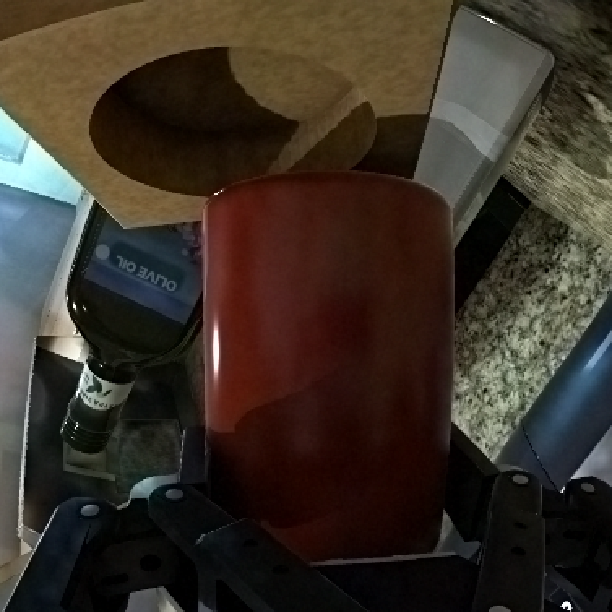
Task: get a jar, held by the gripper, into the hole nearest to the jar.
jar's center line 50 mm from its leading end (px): (328, 370)
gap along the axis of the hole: 7 mm
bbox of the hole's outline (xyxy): [89, 46, 376, 198]
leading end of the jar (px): (326, 199)
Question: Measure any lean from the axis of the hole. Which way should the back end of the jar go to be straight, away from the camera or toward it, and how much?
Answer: Toward the camera, 13 degrees.
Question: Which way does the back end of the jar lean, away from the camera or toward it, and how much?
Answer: Away from the camera, 13 degrees.
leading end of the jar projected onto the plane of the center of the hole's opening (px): (324, 177)
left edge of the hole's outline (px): (97, 152)
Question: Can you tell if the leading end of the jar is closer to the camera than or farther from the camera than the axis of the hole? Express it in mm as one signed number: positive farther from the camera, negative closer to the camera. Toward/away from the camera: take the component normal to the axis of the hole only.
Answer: 23
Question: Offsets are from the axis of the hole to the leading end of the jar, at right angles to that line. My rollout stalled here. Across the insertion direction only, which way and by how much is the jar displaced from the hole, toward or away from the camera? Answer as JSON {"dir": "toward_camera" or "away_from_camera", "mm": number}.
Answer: {"dir": "away_from_camera", "mm": 23}
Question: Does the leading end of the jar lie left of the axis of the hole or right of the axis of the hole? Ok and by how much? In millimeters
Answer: right, 25 mm
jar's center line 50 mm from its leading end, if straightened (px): (334, 369)
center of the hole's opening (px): (232, 138)
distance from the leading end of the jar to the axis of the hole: 34 mm
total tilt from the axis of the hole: 13°
